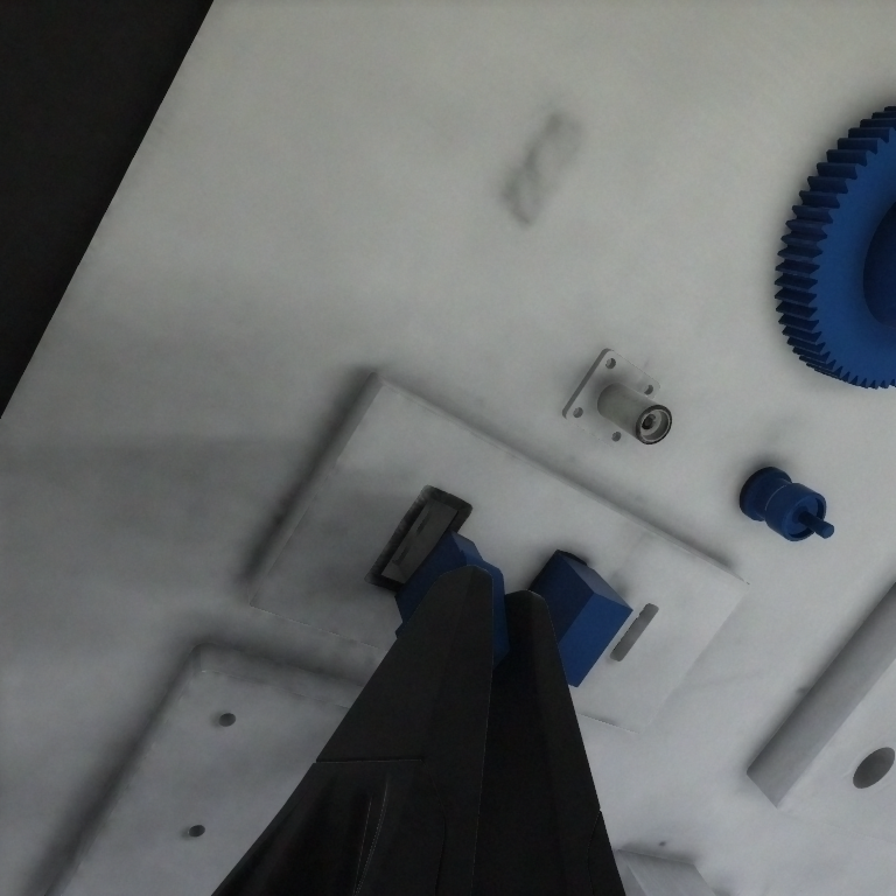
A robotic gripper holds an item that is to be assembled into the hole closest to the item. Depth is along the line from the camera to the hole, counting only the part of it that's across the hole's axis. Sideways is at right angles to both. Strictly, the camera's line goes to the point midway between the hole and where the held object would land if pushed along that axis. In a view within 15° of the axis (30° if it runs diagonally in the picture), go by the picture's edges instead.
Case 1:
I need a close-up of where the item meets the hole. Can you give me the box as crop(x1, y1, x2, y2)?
crop(330, 420, 520, 610)
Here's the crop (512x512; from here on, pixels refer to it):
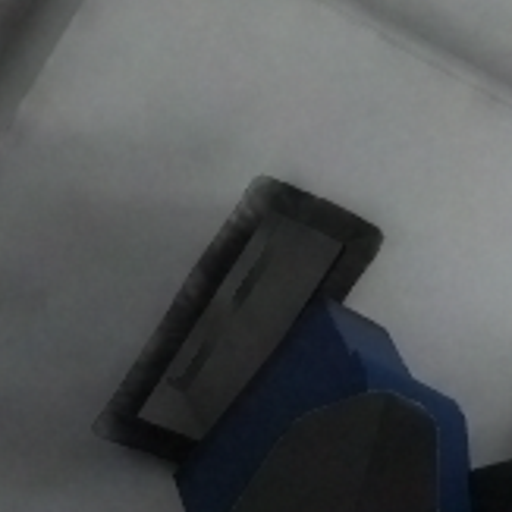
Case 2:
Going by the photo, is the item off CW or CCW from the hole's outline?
It's off 3.2° CW.
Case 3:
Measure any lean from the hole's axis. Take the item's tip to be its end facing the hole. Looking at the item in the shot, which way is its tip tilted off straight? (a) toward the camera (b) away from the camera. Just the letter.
a
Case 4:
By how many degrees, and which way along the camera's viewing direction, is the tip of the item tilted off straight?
2.4° toward the camera
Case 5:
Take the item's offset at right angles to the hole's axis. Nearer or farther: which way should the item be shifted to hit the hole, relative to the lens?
Nearer
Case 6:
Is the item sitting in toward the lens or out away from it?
out
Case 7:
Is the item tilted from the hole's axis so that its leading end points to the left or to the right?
right
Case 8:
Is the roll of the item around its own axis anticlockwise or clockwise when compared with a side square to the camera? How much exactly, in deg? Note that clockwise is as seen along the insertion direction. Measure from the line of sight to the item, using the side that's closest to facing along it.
anticlockwise, 33.5 degrees
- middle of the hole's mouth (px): (242, 333)
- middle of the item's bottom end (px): (278, 402)
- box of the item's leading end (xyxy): [172, 292, 386, 506]
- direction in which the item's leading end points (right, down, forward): [-0.27, -0.45, 0.85]
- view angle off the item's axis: 39.9 degrees
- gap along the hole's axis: 4.1 mm
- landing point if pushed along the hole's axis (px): (262, 373)
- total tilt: 5.2 degrees
